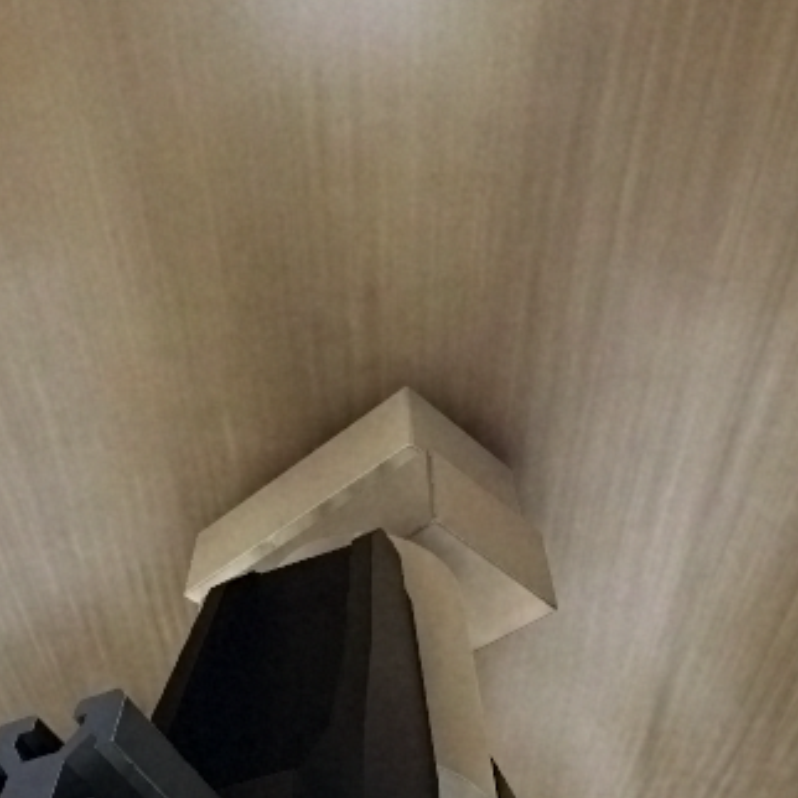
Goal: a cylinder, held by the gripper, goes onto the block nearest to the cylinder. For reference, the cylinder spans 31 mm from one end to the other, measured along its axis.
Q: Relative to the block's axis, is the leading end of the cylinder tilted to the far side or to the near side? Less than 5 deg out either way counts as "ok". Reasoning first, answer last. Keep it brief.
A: Leading end at [364, 604]
10 mm back along its center line: [365, 665]
If it were straight, that would be at [364, 671]
The difference has a component of 5.1 px to the near side
At about 4.18 px/mm, that's 5.1 / 4.18 = 1.2 mm
Its tail end leans asin(1.2 / 10) = 7° that way, so its leading end points to the far side
Answer: far side
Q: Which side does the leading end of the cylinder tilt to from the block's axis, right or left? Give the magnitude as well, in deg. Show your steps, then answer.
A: Leading end at [364, 604]
10 mm back along its center line: [365, 665]
If it were straight, that would be at [364, 671]
The difference has a component of 1.6 px right
At about 7.48 px/mm, that's 1.6 / 7.48 = 0.2 mm
Its tail end leans asin(0.2 / 10) = 1° that way, so its leading end points left
Answer: 1 deg left
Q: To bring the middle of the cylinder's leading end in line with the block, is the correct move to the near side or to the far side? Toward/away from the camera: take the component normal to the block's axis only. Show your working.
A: Leading end at [364, 604], block at [361, 643]
Gap along the axis ≈ 7.4 mm
Pushed straight on, it lands at [365, 561]
Its miss has a component of 82.2 px to the near side
Scale that way ≈ 3.76 px/mm
Offset = 82.2 / 3.76 = 21.9 mm
Answer: far side
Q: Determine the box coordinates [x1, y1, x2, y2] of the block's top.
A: [182, 519, 561, 737]
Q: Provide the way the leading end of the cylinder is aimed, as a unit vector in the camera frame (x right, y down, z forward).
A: [0.02, -0.45, 0.89]
